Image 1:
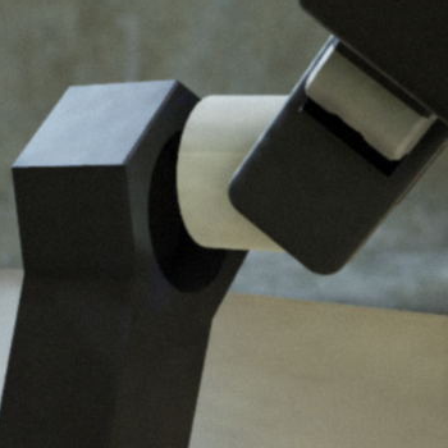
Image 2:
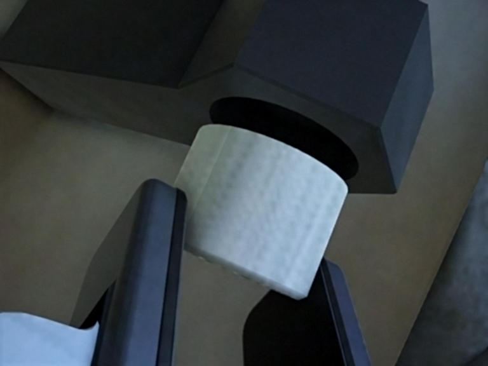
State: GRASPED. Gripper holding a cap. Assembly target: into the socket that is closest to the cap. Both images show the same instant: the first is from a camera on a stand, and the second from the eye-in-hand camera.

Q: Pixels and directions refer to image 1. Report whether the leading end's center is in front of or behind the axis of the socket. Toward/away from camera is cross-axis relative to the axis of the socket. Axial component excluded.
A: in front

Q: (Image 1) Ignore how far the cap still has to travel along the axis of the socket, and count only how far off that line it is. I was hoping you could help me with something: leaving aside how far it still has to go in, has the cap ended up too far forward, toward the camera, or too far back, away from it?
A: forward
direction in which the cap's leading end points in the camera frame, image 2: [0.39, -0.90, 0.19]
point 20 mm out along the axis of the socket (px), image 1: (294, 210)
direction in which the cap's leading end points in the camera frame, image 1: [-0.84, -0.06, 0.54]
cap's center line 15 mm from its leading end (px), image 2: (235, 248)
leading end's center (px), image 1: (211, 171)
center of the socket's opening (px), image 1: (192, 210)
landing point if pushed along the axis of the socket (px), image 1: (174, 172)

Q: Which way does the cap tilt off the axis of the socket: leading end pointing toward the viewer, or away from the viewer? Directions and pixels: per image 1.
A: toward

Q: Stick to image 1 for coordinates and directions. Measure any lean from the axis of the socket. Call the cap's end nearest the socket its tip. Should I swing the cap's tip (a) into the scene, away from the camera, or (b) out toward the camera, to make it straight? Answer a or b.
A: a
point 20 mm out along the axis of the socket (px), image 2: (238, 240)

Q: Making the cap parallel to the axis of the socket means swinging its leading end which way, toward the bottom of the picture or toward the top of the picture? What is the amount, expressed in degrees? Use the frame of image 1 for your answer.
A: down, 3°
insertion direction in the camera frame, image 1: [-0.80, -0.01, 0.60]
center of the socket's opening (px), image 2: (281, 143)
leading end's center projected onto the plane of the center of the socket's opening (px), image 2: (288, 124)
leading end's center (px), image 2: (271, 163)
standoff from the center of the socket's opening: 7.5 mm
